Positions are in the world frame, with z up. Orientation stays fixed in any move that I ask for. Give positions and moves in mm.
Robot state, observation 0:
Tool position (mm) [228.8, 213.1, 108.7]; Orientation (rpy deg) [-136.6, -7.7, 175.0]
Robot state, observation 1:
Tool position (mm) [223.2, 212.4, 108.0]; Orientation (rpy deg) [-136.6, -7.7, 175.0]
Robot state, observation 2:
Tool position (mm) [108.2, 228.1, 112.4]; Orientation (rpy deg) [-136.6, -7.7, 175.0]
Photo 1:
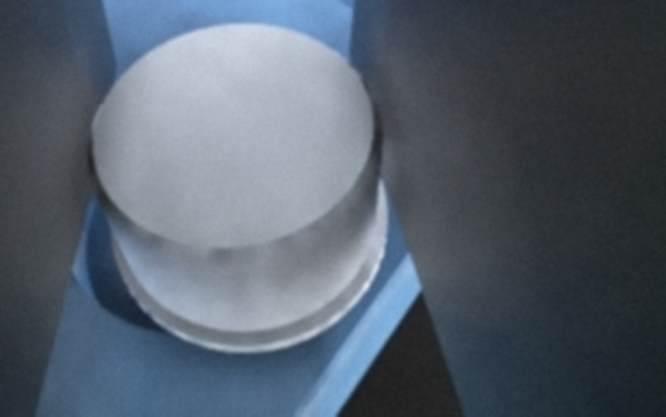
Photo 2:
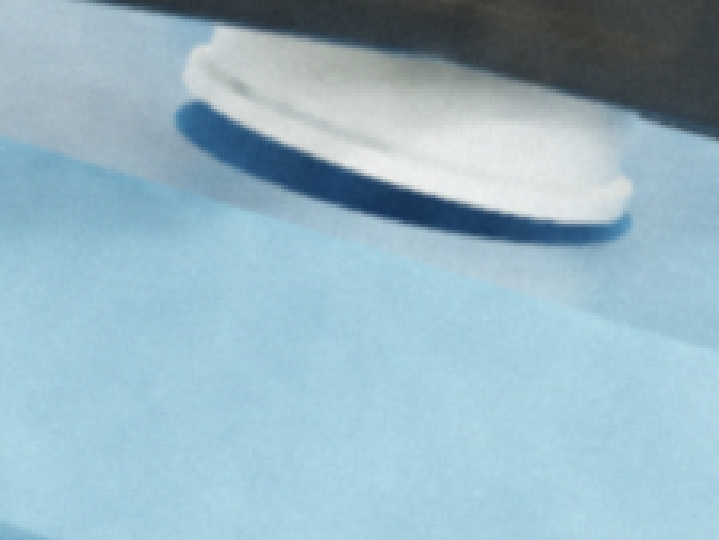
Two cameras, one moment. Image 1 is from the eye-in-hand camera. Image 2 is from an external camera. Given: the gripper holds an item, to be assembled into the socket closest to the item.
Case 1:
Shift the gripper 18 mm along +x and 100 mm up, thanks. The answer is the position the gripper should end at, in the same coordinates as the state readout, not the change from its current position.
[126.2, 228.1, 212.4]
